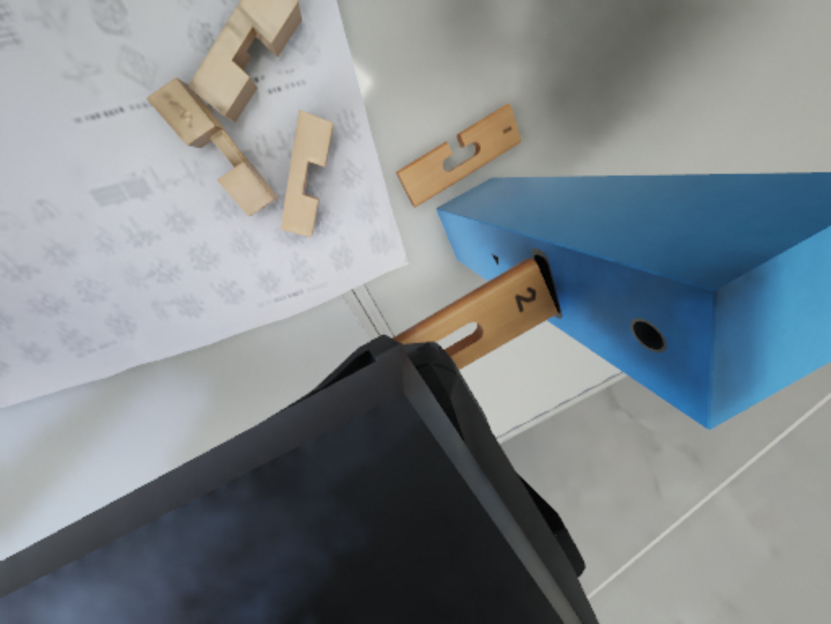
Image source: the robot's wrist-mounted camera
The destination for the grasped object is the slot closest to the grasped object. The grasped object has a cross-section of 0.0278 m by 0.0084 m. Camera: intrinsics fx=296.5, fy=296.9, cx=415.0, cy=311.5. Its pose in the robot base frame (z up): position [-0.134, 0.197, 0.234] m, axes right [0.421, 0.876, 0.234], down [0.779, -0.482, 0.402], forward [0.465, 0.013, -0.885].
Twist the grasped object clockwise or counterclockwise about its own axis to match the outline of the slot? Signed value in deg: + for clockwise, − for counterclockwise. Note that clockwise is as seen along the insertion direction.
8
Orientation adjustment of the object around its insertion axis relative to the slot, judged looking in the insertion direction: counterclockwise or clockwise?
clockwise
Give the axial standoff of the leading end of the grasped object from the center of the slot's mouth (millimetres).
2.2 mm
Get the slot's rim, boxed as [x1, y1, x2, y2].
[534, 254, 559, 312]
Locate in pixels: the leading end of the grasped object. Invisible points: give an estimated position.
[542, 286]
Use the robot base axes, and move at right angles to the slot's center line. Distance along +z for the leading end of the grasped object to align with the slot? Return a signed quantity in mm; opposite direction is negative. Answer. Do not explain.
-0.1
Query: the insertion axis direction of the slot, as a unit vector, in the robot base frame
[0.00, 1.00, 0.00]
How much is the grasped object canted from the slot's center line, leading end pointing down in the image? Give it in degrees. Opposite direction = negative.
-1
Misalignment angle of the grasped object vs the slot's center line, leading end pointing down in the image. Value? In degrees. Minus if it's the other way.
-1
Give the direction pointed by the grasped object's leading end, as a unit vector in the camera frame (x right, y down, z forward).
[0.86, -0.51, -0.07]
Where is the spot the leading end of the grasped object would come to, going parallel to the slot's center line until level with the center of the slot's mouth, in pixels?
[547, 284]
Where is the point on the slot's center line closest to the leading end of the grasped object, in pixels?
[542, 287]
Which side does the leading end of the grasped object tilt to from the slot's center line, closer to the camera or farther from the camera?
closer
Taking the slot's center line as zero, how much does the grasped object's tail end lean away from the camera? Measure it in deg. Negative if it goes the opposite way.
5
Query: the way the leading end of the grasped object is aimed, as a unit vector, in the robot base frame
[-0.07, 1.00, 0.06]
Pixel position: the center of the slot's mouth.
[547, 284]
